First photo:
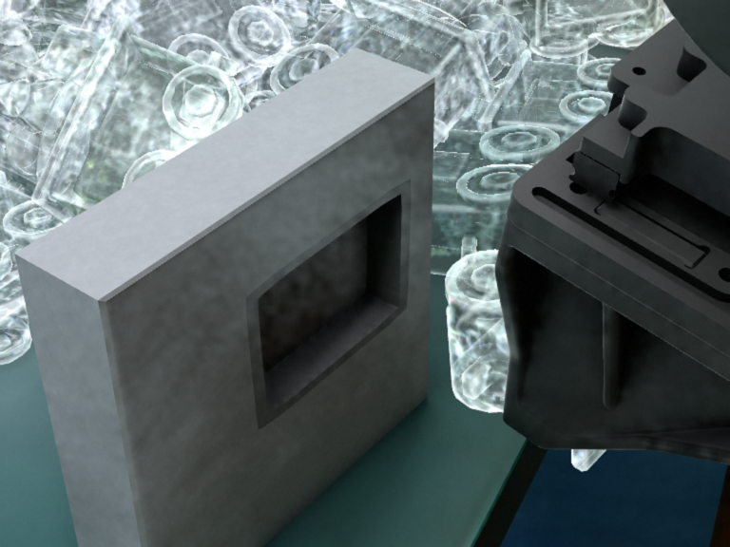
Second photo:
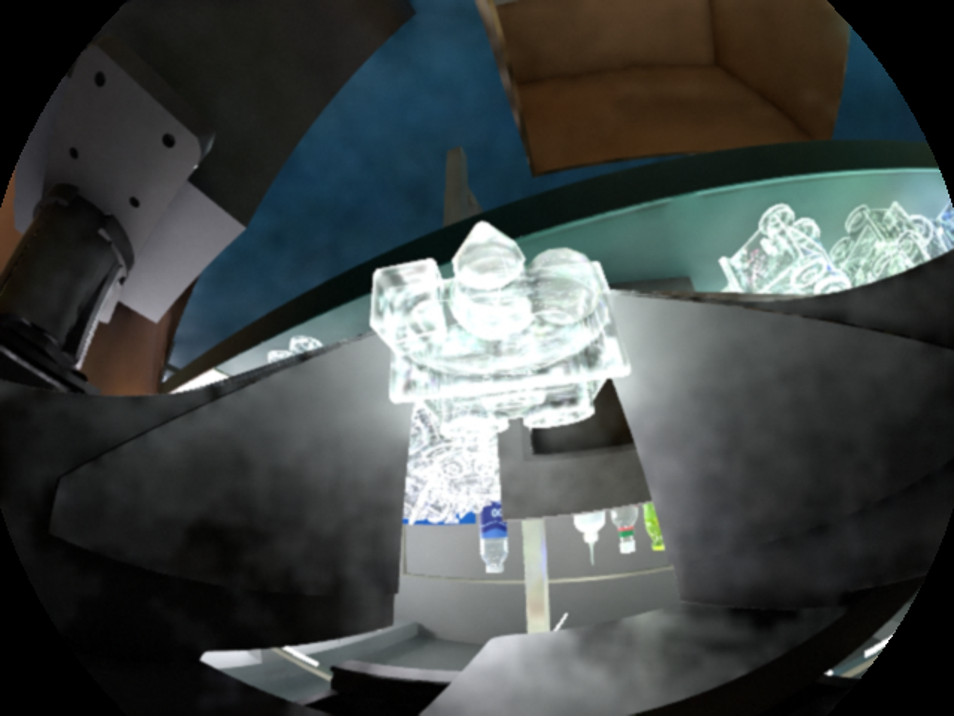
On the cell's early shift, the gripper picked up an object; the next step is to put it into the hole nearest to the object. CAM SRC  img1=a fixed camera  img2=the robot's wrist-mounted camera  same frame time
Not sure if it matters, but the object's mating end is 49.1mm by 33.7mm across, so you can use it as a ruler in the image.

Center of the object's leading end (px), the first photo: (488, 287)
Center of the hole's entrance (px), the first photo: (335, 302)
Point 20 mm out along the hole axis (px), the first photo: (401, 335)
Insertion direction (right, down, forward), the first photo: [-0.78, -0.37, 0.50]
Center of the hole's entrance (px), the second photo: (590, 405)
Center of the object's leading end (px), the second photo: (512, 386)
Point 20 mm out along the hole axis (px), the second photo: (596, 387)
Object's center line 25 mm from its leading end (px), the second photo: (506, 359)
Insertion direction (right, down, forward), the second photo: [0.19, 0.44, 0.88]
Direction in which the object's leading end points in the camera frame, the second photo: [0.17, 0.39, 0.90]
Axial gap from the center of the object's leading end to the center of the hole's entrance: 24.3 mm
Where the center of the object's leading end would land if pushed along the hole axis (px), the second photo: (518, 407)
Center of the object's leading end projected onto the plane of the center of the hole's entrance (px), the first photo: (410, 252)
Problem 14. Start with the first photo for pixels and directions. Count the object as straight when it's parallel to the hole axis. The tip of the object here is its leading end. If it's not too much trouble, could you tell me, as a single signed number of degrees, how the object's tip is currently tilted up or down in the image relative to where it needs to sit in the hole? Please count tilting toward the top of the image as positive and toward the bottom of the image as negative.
-2°
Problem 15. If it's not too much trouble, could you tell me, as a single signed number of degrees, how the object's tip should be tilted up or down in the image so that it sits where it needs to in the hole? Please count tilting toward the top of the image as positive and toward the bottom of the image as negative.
+2°
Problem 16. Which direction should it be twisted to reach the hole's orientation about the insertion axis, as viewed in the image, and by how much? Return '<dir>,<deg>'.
clockwise,2
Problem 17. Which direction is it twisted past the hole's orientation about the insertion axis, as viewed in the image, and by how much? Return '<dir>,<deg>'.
counterclockwise,2
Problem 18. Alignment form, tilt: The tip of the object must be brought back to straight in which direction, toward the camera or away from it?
The tip must be brought back 3° toward the camera.
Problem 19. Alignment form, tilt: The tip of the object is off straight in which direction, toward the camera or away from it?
The tip is off straight by 3° away from the camera.
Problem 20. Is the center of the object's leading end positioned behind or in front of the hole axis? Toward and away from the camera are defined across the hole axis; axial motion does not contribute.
Behind
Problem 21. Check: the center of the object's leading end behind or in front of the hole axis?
Behind
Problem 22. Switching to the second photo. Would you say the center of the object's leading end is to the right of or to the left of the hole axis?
Left
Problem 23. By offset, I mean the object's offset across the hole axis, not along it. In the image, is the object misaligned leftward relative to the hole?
Yes
